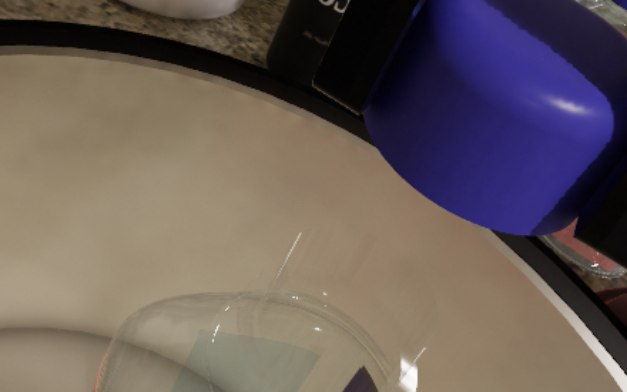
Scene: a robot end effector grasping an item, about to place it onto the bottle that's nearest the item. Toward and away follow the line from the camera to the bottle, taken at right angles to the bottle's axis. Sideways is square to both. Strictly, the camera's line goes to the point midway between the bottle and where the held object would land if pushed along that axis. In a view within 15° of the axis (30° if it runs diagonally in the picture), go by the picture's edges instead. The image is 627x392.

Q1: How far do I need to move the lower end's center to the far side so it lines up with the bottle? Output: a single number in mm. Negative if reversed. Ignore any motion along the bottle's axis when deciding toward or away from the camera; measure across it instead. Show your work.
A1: Lower end at (469, 145), bottle at (362, 285)
Gap along the axis ≈ 30.3 mm
Pushed straight on, it lands at (375, 287)
Its miss has a component of 5.8 px to the far side
Scale that way ≈ 4.14 px/mm
Offset = 5.8 / 4.14 = 1.4 mm
So: -1.4

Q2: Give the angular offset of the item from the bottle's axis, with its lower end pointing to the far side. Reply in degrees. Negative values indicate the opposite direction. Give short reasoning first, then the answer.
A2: Lower end at (469, 145)
20 mm back along its center line: (549, 28)
If it were straight, that would be at (550, 23)
The difference has a component of 4.4 px to the near side
At about 2.73 px/mm, that's 4.4 / 2.73 = 1.6 mm
Its back end leans asin(1.6 / 20) = 5° that way, so its lower end points to the far side
So: 5

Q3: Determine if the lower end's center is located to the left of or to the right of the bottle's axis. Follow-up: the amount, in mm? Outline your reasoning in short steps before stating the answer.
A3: Lower end at (469, 145), bottle at (362, 285)
Gap along the axis ≈ 30.3 mm
Pushed straight on, it lands at (375, 287)
Its miss has a component of 12.0 px right
Scale that way ≈ 6.71 px/mm
Offset = 12.0 / 6.71 = 1.8 mm
So: 1.8 mm right
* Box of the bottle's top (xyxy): [287, 224, 438, 355]
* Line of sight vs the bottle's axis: 49°
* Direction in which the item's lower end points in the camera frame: [-0.26, 0.75, 0.61]
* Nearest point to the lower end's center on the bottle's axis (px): (455, 142)
